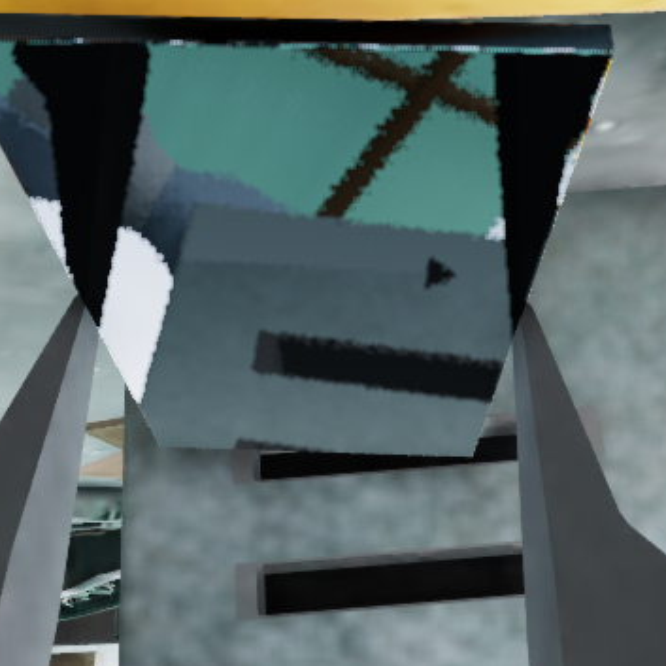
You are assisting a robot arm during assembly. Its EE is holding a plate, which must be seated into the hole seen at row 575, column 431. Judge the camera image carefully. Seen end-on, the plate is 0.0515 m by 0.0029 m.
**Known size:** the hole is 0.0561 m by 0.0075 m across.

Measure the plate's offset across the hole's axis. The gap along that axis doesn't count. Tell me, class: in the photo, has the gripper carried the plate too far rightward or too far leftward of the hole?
It has carried it too far leftward.
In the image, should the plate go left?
No
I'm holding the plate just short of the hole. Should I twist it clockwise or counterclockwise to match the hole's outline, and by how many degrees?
Counterclockwise, 6.2 degrees.
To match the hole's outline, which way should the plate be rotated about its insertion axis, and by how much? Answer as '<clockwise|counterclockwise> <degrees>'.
counterclockwise 6.2
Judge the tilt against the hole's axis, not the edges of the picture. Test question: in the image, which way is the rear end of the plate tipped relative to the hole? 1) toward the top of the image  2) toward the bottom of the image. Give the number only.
1
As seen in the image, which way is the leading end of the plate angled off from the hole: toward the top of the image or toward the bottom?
bottom
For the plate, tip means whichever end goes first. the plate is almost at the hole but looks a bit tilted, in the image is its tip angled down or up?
its tip is angled down.
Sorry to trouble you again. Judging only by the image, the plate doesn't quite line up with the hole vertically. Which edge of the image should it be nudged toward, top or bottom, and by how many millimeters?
Bottom, 19.5 mm
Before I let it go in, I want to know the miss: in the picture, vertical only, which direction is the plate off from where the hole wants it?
Up
